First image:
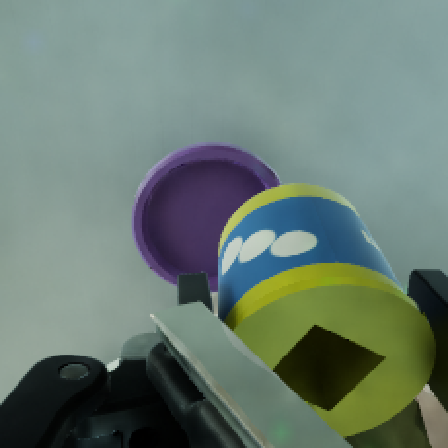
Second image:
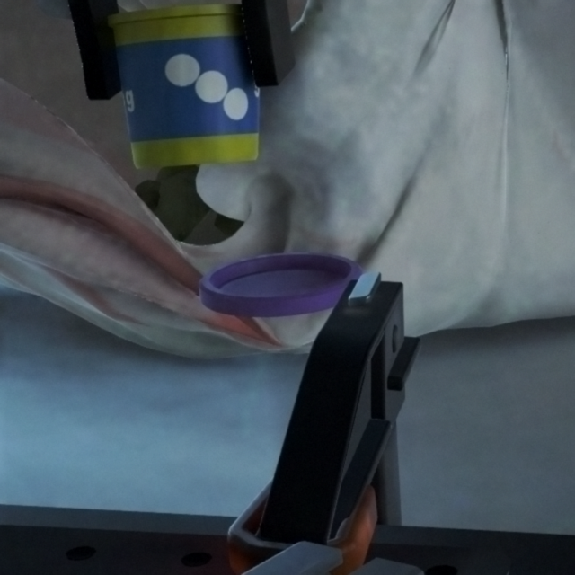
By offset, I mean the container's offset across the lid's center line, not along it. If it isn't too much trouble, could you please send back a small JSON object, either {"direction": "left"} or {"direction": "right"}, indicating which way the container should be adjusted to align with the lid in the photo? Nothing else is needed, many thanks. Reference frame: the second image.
{"direction": "right"}

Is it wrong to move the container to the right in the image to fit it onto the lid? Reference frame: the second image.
No

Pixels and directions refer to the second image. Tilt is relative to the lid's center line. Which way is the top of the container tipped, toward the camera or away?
away

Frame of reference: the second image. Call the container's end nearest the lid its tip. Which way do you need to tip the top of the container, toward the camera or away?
toward

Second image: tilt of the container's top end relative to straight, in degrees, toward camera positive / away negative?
-13°
